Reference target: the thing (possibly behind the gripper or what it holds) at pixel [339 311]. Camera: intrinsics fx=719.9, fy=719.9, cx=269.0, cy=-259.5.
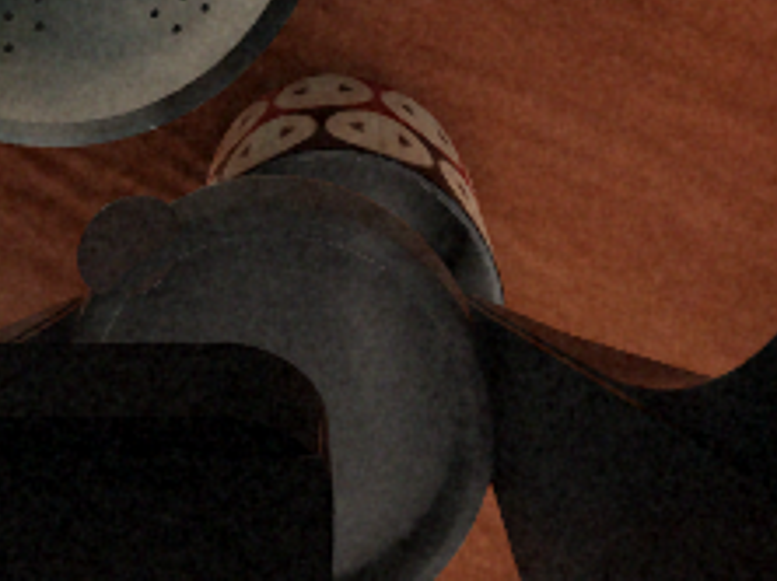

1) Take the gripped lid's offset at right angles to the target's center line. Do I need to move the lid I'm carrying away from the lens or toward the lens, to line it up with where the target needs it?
I need to move it away from the lens.
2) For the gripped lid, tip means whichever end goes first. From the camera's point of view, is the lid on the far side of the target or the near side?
The near side
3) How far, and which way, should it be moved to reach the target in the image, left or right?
11 mm right
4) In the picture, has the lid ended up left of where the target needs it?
Yes
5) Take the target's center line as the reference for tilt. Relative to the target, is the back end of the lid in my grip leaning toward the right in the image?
Yes
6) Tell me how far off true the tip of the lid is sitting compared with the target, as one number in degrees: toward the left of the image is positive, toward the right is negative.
4°
